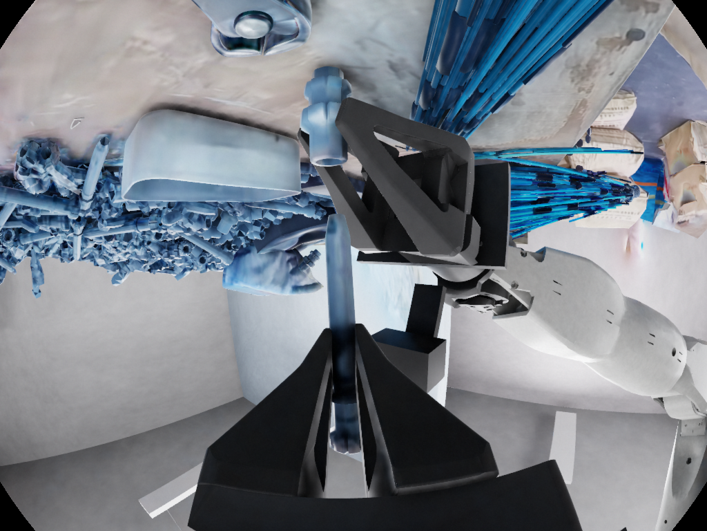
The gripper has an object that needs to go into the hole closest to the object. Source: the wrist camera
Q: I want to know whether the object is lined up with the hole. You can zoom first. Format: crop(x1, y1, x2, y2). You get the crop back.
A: crop(220, 120, 440, 340)
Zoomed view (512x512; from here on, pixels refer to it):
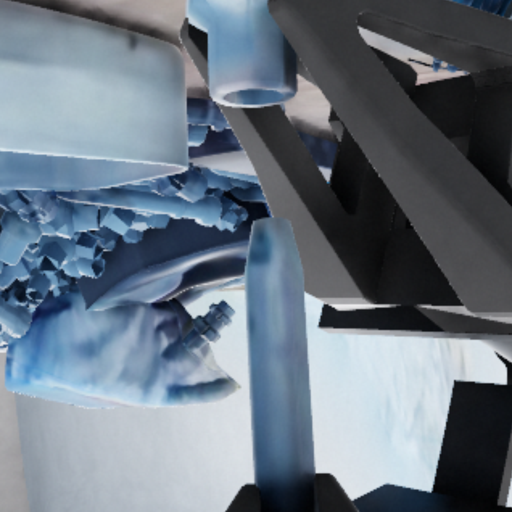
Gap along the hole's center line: 21.7 mm
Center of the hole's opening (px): (253, 96)
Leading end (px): (271, 222)
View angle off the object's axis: 75 degrees
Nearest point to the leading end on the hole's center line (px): (258, 220)
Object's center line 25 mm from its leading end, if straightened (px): (277, 361)

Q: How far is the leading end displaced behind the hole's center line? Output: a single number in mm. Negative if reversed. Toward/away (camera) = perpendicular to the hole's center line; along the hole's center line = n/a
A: 6.0

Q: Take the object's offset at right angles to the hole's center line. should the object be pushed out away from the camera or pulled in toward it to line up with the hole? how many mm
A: pulled in toward the camera, 6.0 mm
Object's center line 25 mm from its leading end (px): (278, 362)
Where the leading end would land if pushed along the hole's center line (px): (266, 104)

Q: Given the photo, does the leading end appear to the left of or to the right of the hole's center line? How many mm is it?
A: 2.2 mm right

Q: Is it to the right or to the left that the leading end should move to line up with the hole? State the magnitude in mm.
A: 2.2 mm left
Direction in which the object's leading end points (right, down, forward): [-0.06, -0.99, 0.09]

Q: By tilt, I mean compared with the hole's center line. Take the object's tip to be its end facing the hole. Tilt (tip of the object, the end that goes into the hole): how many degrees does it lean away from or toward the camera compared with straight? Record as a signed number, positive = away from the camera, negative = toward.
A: 11°

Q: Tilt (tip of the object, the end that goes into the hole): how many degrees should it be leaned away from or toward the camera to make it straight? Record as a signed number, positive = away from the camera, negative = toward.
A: -11°
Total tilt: 11 degrees
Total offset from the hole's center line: 6.4 mm
